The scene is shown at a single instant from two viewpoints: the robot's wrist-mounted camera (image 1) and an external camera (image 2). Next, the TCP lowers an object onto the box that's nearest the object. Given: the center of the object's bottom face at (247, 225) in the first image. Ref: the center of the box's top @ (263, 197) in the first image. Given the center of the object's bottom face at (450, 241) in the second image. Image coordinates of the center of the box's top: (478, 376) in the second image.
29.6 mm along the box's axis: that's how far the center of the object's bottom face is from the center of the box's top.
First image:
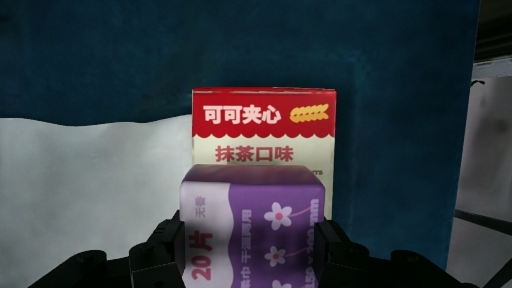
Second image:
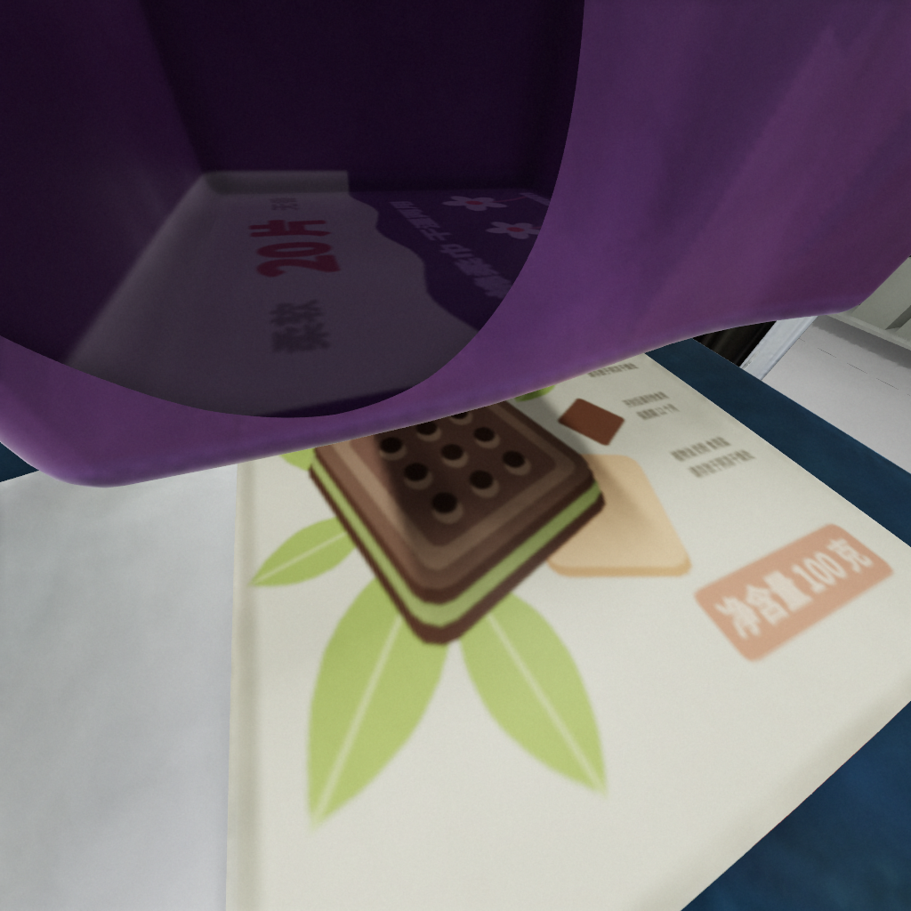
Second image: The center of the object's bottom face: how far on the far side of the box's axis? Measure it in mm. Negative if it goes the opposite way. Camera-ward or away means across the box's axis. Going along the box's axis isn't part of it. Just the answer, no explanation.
-11.4

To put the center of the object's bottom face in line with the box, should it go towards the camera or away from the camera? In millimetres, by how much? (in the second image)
away, 11.4 mm

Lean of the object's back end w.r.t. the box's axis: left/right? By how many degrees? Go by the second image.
left, 1.6°

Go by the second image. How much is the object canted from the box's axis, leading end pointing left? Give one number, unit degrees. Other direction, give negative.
-1.6

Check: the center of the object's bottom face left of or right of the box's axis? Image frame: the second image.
left

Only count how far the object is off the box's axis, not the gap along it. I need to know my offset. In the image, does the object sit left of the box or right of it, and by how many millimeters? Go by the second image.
Left of it, 7.3 mm
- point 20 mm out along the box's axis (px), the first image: (265, 208)
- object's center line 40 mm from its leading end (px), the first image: (247, 260)
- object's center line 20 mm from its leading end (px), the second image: (457, 14)
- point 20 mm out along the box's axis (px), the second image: (491, 286)
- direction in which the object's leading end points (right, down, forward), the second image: [-0.05, 0.68, 0.73]
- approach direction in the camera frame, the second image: [-0.07, 0.68, 0.73]
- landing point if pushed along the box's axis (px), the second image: (441, 403)
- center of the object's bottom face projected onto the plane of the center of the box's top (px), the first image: (247, 207)

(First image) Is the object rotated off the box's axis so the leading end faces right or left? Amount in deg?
right, 1.3°
